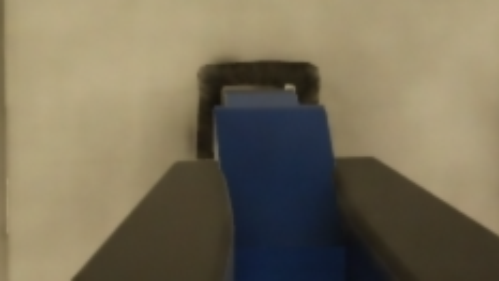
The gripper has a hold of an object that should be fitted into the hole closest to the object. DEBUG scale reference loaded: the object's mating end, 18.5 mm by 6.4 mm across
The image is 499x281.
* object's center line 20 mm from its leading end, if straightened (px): [281, 258]
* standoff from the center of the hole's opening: 7.6 mm
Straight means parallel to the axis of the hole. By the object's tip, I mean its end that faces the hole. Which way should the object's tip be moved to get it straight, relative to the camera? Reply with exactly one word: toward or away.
away
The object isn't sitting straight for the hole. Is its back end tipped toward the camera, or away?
Away
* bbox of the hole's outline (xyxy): [220, 84, 296, 278]
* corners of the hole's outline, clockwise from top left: [220, 85], [296, 84], [296, 277], [221, 278]
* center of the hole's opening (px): [258, 181]
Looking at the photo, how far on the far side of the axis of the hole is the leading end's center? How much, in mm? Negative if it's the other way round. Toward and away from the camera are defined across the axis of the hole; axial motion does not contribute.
-1.9
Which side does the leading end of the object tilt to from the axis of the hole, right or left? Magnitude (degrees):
right, 1.1°
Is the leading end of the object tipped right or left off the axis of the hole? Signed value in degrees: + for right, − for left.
+1.1
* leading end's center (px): [259, 185]
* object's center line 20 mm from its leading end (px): [280, 274]
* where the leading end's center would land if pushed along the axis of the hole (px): [253, 163]
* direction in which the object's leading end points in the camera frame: [-0.01, -0.13, 0.99]
